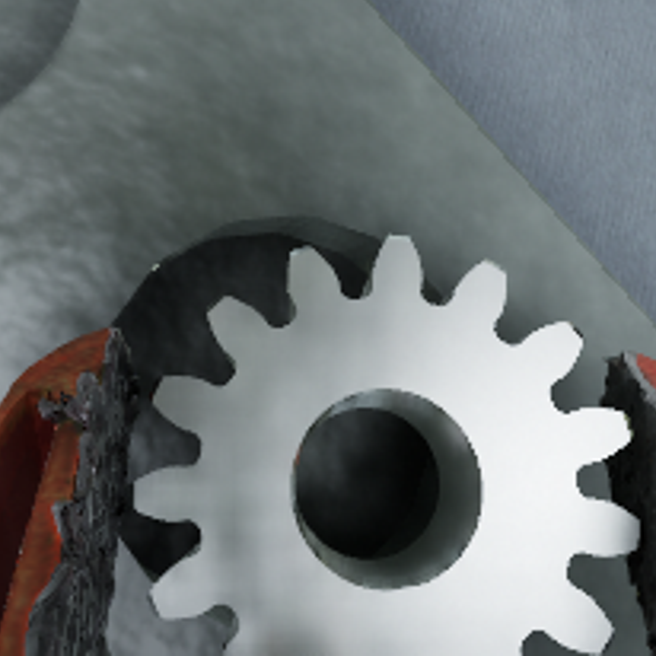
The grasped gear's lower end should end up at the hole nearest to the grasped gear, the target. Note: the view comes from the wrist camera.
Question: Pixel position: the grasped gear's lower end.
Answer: x=366, y=482
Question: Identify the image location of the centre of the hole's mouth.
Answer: x=293, y=415
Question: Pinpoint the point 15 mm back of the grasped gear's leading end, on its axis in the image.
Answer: x=377, y=484
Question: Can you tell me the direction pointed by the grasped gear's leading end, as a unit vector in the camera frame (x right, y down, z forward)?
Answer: [0.00, 0.28, 0.96]
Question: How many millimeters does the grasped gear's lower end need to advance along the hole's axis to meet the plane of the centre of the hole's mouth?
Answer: Unclear when looking along the axis: probably 0 to 13 mm. A side view would help.
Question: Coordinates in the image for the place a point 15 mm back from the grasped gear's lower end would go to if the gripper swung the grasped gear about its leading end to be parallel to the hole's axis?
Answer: x=417, y=495
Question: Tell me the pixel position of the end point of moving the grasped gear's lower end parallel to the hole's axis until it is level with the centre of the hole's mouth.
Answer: x=346, y=476
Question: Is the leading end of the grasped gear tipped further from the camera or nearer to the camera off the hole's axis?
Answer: Further
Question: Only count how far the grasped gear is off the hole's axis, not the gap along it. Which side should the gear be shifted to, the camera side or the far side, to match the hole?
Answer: The camera side, 7.2 mm.
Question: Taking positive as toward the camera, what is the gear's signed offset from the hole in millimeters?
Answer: -7.2 mm
